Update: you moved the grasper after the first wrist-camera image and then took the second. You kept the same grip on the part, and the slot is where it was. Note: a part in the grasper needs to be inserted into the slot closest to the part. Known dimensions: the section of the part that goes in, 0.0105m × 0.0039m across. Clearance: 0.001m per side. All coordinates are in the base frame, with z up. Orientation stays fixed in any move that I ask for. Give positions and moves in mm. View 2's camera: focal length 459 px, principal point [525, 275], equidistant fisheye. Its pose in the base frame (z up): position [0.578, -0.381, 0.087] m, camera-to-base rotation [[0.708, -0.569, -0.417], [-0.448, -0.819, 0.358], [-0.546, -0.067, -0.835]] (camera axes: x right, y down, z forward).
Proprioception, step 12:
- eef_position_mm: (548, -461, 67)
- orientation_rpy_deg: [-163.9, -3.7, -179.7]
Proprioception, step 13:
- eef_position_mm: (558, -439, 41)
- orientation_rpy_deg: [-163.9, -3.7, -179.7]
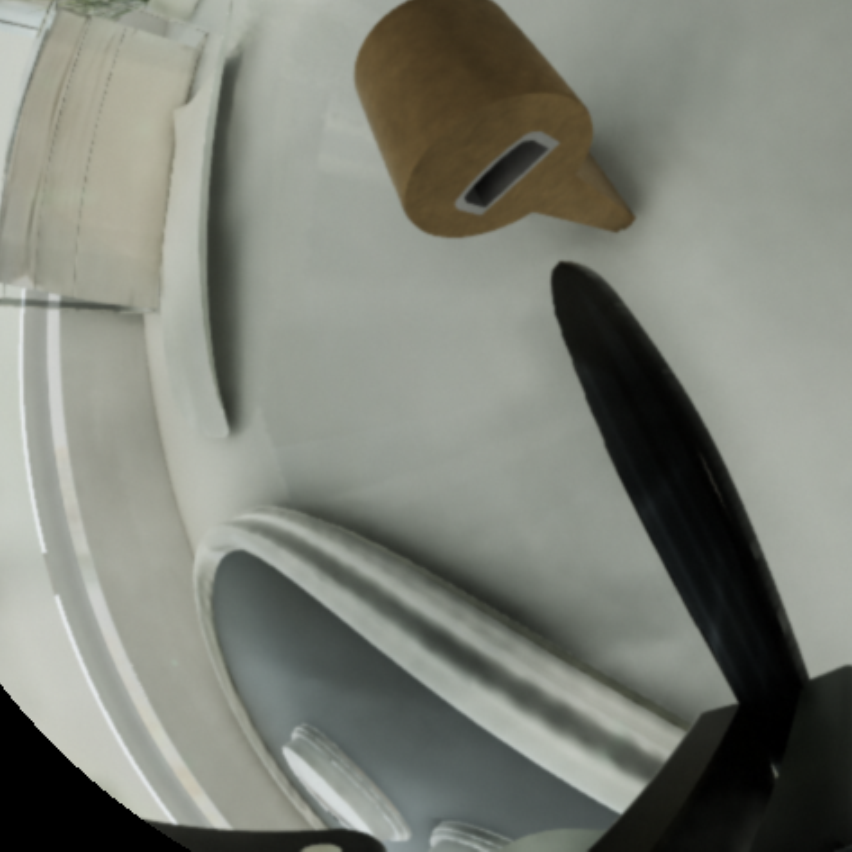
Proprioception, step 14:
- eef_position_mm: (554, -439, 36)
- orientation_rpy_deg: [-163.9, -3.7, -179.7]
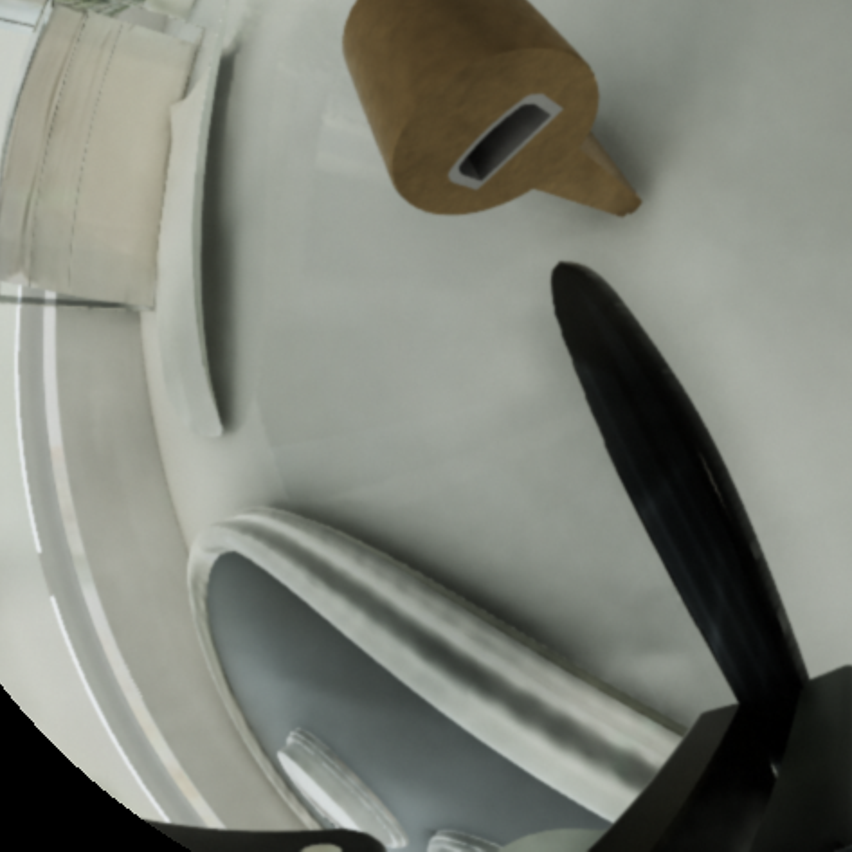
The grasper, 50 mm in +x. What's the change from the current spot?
(50, 0, 0)
